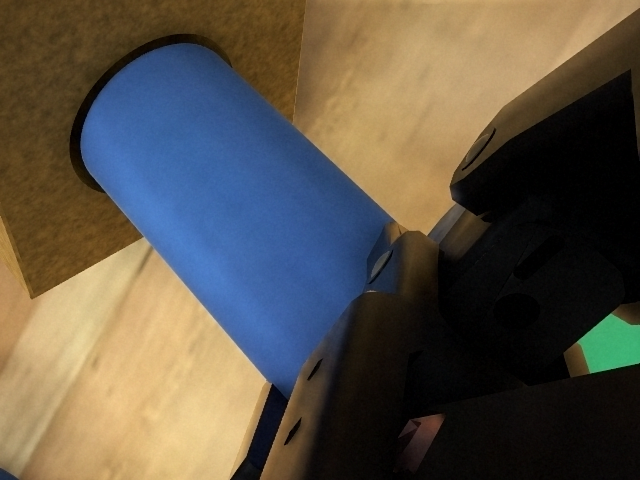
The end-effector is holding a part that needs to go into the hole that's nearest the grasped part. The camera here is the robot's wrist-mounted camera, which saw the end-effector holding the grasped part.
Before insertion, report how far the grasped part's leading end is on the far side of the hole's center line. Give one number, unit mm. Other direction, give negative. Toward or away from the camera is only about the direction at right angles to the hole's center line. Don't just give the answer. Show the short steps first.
Leading end at (156, 116), hole at (157, 118)
Gap along the axis ≈ 2.4 mm
Pushed straight in, it lands at (150, 110)
Its miss has a component of 10.8 px closer to the camera
Scale that way ≈ 2.87 px/mm
Offset = 10.8 / 2.87 = 3.8 mm
=> -3.8
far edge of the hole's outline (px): (195, 157)
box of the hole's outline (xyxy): [70, 34, 233, 194]
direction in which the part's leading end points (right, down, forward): [-0.65, -0.65, 0.39]
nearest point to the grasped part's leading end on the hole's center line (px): (163, 125)
